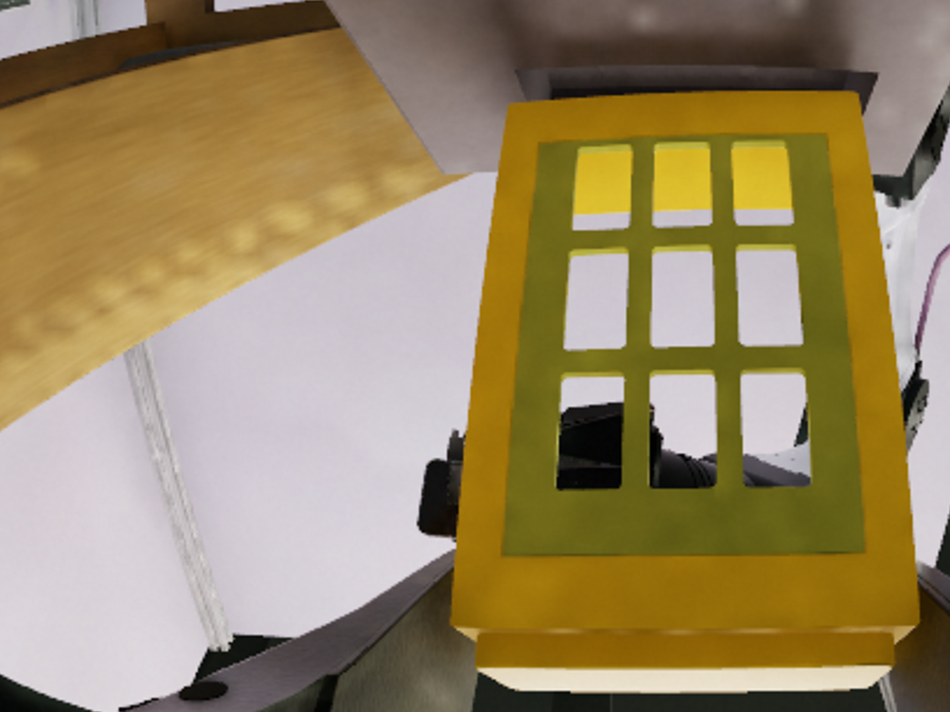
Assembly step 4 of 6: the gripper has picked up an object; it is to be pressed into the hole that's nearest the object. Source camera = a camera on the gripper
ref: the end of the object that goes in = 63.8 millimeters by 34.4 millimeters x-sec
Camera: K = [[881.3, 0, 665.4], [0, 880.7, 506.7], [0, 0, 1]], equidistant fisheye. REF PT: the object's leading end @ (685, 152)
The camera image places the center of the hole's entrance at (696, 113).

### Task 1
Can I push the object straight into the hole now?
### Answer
Not yet. Swing the object's back end 15° away from the camera, pivoting on its leading end. Move the object 2.1 mm right and 4.0 mm away from the camera. Then slide it straight in.
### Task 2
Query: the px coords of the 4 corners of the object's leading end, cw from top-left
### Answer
(505, 102), (858, 90), (840, 204), (539, 212)
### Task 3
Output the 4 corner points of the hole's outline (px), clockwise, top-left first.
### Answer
(512, 70), (879, 72), (848, 159), (546, 156)
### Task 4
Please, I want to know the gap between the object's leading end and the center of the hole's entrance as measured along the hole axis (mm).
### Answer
11.0 mm
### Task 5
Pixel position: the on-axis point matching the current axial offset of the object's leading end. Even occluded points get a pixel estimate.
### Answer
(695, 161)
